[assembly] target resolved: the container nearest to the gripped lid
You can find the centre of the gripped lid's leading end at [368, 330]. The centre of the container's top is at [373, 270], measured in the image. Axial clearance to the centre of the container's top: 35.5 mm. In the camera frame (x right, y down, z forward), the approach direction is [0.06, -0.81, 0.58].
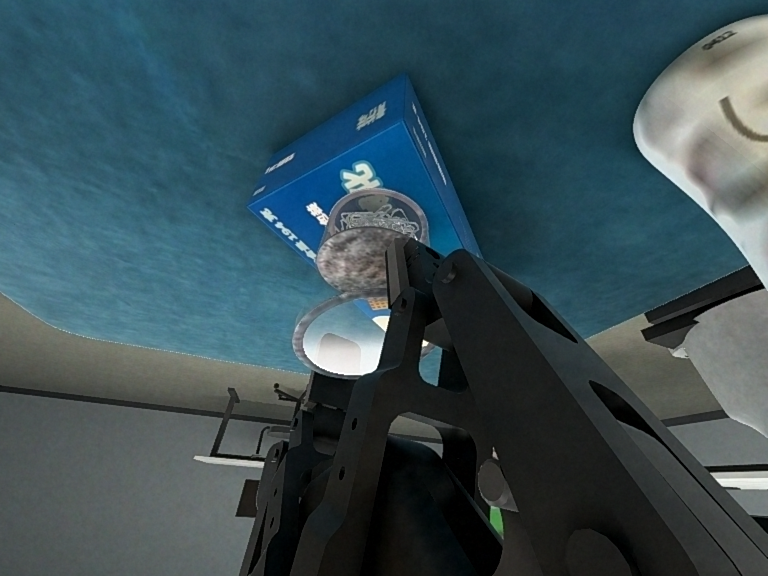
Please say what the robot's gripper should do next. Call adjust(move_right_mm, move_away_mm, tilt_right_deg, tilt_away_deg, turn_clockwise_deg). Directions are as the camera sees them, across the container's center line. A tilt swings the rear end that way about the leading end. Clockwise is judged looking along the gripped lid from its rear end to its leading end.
adjust(-0.6, 3.9, -11, 11, 0)
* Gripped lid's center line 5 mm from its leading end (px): [370, 340]
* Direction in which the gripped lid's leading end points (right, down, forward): [-0.15, -0.70, 0.70]
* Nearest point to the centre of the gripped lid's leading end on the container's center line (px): [367, 334]
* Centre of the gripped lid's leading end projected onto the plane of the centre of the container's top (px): [375, 265]
